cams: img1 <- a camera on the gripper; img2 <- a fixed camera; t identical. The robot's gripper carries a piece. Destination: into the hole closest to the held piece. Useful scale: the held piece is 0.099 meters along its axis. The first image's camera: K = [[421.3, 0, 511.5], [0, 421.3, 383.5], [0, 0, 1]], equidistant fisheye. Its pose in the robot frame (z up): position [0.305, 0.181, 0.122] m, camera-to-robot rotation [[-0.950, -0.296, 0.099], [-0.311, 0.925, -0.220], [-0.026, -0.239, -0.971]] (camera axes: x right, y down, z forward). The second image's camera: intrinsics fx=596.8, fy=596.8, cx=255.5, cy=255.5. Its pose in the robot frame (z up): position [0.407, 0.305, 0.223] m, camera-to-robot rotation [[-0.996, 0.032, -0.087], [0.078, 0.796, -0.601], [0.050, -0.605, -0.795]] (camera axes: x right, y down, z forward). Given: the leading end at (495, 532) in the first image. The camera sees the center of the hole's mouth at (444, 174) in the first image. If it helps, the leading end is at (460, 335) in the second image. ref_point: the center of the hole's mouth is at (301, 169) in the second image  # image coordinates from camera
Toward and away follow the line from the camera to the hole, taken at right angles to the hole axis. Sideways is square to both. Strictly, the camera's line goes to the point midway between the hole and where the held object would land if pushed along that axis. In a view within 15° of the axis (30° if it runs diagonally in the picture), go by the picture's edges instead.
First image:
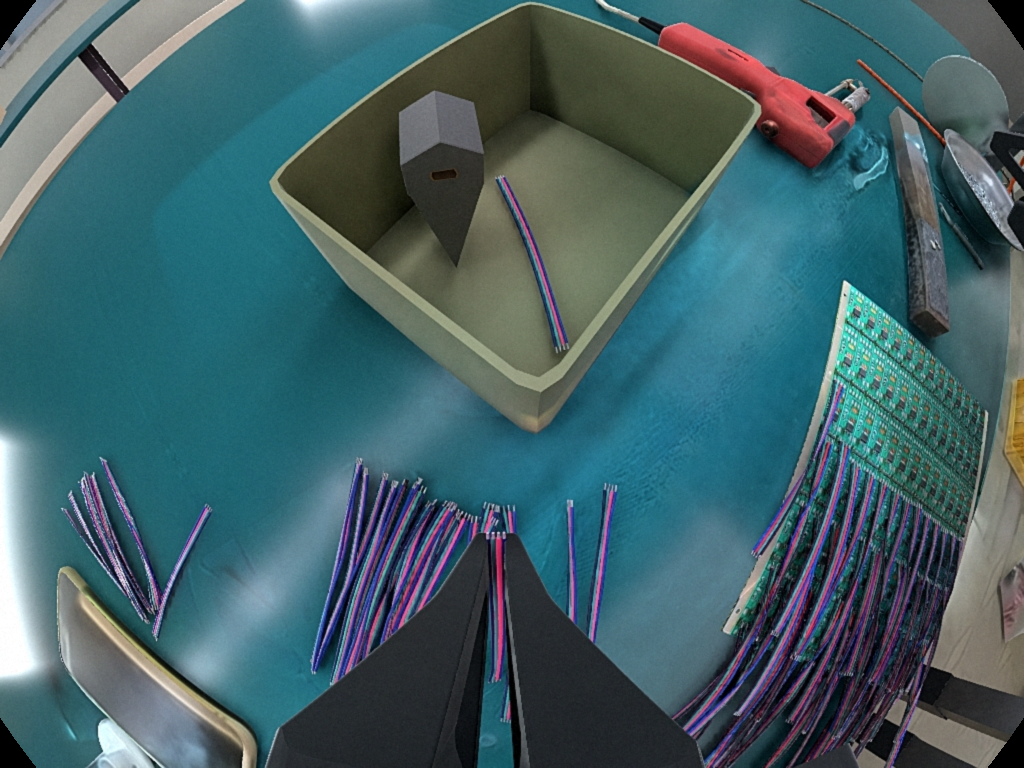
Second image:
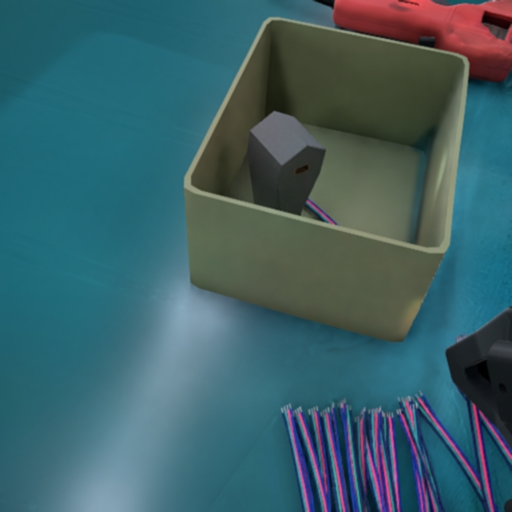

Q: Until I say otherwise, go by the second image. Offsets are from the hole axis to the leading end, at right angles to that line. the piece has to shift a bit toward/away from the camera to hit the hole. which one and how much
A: away, 2.2 mm
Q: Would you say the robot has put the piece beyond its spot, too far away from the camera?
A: No
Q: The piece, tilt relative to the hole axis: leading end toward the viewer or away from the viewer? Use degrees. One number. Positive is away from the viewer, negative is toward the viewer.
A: -33
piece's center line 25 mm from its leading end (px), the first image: (495, 589)
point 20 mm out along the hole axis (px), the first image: (449, 221)
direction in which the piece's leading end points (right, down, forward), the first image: [0.03, -0.88, -0.48]
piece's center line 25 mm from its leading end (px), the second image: (470, 394)
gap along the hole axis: 109.4 mm
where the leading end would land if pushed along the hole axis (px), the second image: (302, 165)
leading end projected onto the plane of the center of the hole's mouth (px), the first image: (443, 169)
